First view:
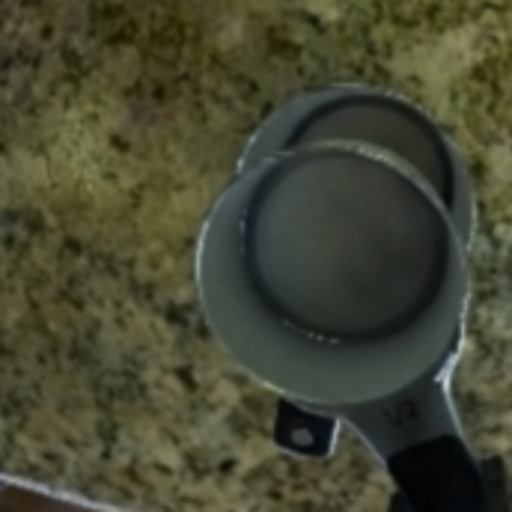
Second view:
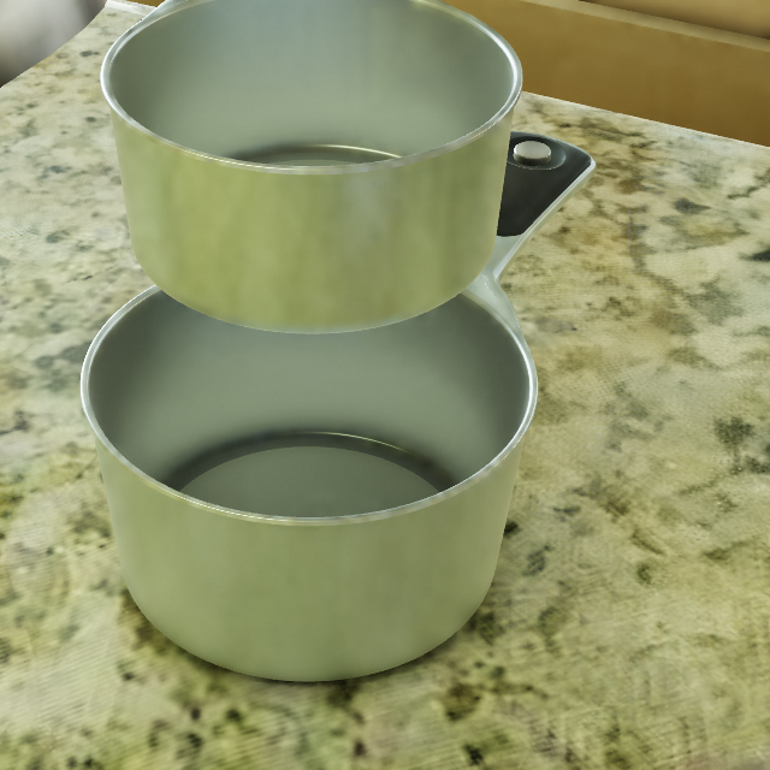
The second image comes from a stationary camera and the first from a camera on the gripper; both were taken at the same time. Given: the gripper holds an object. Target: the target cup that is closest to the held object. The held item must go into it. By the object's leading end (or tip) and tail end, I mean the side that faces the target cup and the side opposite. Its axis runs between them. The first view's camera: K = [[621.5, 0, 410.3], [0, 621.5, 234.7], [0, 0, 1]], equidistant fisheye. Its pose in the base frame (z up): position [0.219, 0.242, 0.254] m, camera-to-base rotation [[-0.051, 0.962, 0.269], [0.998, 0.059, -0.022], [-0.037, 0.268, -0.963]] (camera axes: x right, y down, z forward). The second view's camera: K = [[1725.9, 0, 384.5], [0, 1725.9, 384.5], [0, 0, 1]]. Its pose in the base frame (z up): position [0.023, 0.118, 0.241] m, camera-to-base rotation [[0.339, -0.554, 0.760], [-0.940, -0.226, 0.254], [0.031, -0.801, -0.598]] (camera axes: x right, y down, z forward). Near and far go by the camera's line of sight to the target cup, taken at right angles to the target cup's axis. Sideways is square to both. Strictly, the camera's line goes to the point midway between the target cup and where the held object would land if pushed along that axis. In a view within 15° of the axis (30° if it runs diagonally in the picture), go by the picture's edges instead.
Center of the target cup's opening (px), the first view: [349, 209]
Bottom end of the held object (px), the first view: [343, 246]
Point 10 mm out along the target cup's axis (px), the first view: [345, 216]
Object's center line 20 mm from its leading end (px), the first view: [334, 267]
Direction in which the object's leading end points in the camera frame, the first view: [0.02, -0.27, 0.96]
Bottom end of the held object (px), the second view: [313, 236]
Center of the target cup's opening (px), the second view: [310, 371]
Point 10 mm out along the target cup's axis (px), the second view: [310, 328]
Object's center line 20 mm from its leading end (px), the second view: [313, 140]
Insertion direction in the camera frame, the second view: [-0.03, 0.80, 0.60]
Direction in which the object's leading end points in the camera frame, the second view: [-0.02, 0.81, 0.59]
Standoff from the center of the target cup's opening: 27 mm
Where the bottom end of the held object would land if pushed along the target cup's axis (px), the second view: [313, 354]
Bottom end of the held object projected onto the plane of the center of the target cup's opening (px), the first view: [354, 224]
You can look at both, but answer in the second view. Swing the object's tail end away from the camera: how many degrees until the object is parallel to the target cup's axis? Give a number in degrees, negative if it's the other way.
-1
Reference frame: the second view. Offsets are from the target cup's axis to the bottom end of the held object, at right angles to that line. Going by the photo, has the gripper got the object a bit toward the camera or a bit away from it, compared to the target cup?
A bit away from the camera, 6 mm.
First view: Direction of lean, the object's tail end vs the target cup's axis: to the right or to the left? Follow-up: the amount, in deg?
1° right
